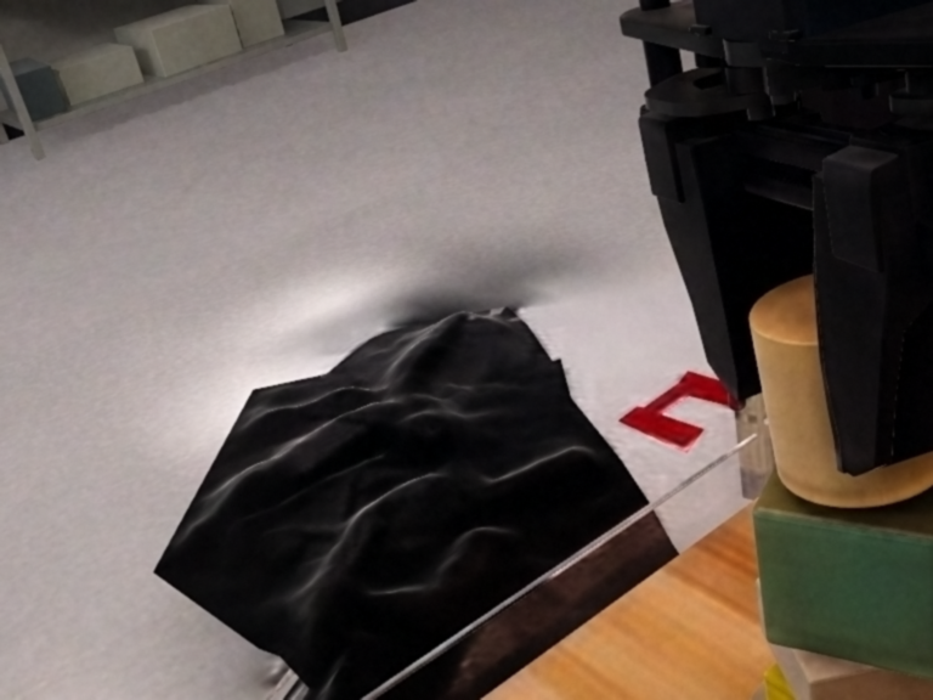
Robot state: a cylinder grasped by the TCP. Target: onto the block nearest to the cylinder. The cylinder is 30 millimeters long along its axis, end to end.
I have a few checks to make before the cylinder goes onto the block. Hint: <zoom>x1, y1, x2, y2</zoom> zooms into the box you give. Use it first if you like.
<zoom>663, 330, 933, 600</zoom>
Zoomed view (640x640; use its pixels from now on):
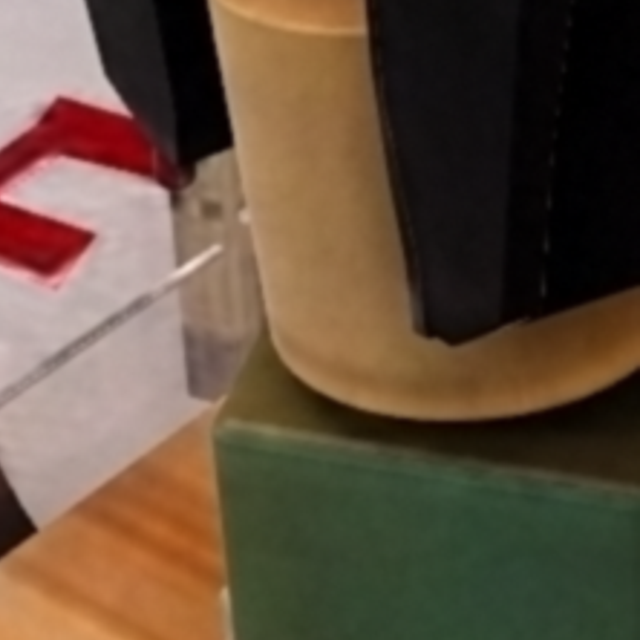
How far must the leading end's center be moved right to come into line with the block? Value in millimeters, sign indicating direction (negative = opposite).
-0.4
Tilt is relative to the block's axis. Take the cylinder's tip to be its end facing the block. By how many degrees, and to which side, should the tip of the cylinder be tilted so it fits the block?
5° to the left
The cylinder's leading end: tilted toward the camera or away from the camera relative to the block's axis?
Toward
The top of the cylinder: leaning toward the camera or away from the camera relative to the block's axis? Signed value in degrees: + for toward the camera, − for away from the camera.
-3
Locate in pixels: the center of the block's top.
(466, 347)
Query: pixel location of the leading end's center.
(470, 312)
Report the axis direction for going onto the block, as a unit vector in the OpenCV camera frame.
[0.21, 0.87, 0.45]
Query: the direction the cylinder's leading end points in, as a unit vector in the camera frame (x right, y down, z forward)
[0.27, 0.88, 0.38]
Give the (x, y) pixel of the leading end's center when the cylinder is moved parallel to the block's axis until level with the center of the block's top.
(472, 346)
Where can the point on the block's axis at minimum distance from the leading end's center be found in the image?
(465, 314)
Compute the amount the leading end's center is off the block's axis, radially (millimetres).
0.4 mm
